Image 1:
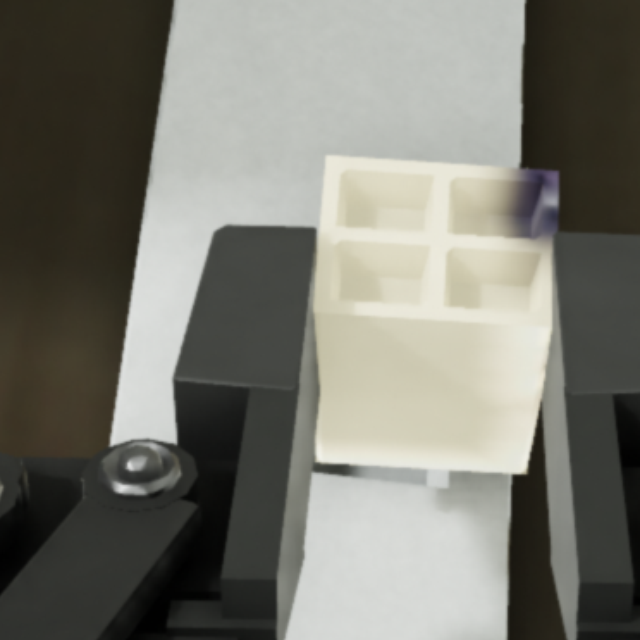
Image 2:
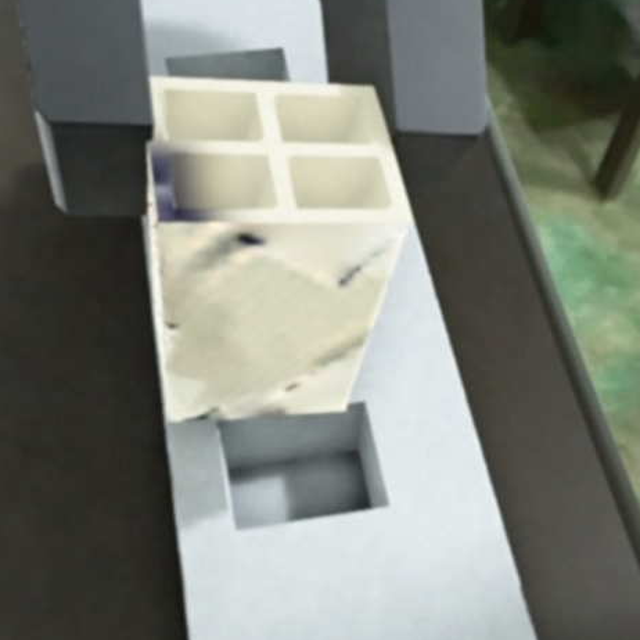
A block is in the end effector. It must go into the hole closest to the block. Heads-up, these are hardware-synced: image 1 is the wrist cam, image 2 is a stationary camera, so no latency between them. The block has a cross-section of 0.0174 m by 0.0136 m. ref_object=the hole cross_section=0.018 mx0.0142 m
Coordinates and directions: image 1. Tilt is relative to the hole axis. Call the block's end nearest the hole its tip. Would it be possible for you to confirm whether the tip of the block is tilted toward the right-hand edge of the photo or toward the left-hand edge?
It is tilted toward the right-hand edge.

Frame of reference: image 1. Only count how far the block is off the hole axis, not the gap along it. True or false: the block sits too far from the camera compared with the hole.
False

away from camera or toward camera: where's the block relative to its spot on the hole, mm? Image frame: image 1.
toward camera, 4 mm

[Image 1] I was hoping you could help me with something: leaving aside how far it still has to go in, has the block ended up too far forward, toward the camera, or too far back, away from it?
forward

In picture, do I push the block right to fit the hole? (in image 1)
No

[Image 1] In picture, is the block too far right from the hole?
Yes
